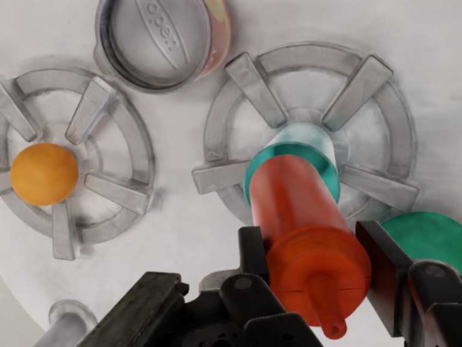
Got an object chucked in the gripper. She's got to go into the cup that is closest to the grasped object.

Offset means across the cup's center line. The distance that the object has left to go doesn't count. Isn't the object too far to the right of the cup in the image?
No
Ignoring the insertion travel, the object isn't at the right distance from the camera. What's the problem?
It's too close to the camera.
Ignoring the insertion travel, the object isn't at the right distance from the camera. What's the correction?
Move it farther from the camera.
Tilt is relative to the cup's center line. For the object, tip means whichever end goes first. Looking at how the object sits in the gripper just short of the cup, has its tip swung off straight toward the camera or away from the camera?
Its tip has swung 5° away from the camera.
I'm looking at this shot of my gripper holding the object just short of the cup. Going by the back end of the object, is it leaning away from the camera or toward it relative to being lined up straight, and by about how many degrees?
Toward the camera, 5°
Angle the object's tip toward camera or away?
toward
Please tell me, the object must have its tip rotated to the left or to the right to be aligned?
To the right.
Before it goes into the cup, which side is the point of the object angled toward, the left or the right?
It's angled toward the left.
